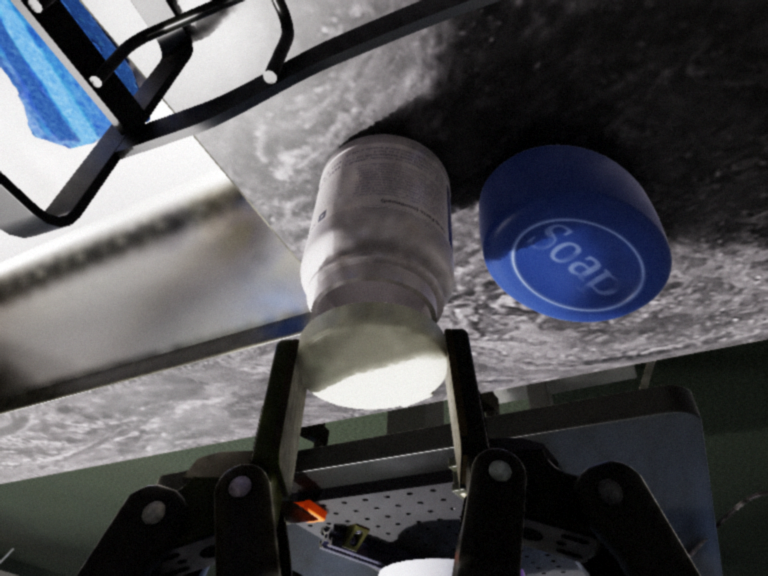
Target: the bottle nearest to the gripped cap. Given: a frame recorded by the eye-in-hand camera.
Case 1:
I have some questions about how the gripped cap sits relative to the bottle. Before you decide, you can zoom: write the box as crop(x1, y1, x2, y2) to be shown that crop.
crop(240, 150, 480, 390)
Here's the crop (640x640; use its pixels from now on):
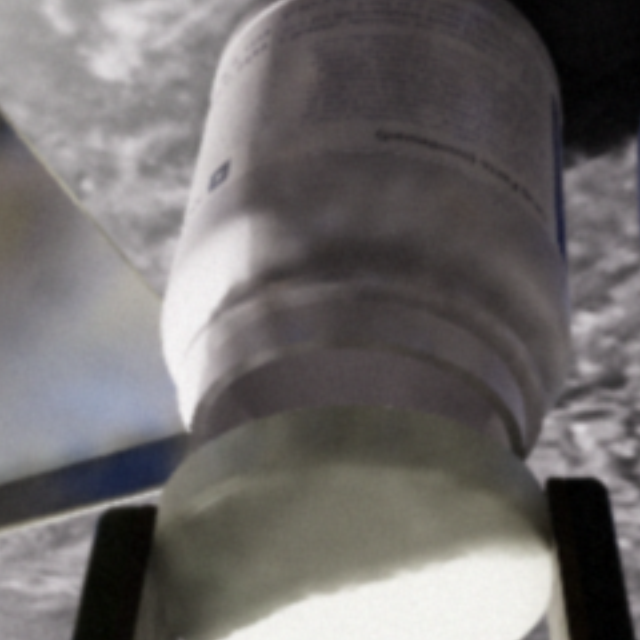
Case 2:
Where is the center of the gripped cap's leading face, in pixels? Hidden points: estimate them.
(352, 532)
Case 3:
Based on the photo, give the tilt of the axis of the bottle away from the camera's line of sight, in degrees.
52°
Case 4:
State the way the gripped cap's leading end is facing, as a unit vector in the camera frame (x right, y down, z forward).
[-0.02, -0.74, 0.68]
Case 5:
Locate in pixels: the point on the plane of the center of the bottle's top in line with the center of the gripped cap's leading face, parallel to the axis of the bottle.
(357, 478)
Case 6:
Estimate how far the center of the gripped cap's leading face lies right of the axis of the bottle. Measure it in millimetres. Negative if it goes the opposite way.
0.4
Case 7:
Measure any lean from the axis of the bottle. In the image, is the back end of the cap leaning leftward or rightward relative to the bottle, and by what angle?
Rightward, 5°
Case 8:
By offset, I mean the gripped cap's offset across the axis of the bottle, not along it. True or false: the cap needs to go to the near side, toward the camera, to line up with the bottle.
True
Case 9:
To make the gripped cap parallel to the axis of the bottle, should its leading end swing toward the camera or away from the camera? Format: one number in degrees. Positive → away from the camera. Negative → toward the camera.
-1
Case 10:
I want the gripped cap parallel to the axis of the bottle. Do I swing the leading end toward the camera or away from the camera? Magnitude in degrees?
Toward, 1°
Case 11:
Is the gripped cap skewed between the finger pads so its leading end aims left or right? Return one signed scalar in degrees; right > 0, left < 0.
0
